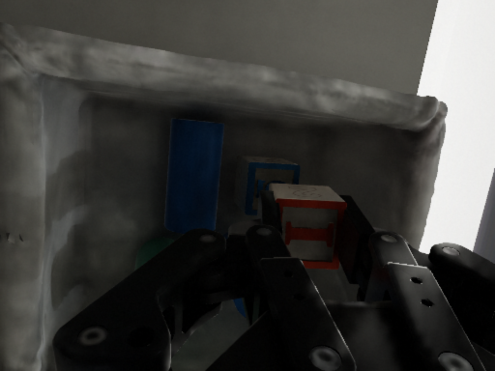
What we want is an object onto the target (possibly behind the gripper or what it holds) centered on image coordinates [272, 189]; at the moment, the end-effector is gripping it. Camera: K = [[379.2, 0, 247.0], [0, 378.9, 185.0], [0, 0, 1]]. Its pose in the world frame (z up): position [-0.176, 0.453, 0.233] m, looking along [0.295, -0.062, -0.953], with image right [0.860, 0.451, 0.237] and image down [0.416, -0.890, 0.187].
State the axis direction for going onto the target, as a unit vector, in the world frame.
[0.00, 0.00, -1.00]
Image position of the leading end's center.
[296, 214]
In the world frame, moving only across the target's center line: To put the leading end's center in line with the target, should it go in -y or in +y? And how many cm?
+y, 0.43 cm
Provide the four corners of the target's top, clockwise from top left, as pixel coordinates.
[248, 161], [301, 164], [295, 216], [244, 215]
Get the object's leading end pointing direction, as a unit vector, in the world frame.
[0.17, 0.13, -0.98]
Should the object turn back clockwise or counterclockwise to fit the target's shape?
clockwise
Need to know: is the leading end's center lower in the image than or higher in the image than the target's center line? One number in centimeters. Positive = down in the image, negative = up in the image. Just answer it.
0.69
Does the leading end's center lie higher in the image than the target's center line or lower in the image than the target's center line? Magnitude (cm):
Lower, 0.69 cm
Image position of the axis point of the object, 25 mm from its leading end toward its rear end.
[305, 231]
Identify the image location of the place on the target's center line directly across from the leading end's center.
[289, 200]
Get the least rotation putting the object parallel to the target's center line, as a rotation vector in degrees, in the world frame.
[-7, 10, 0]
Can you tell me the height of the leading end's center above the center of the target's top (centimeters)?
2.65 cm
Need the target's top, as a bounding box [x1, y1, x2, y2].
[244, 161, 301, 216]
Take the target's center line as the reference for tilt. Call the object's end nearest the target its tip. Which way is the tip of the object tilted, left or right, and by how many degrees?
Right, 12 degrees
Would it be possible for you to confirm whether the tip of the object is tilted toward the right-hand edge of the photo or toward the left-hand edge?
It is tilted toward the right-hand edge.
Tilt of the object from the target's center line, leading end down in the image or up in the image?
Up
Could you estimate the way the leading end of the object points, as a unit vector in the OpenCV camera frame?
[-0.03, -0.22, 0.97]
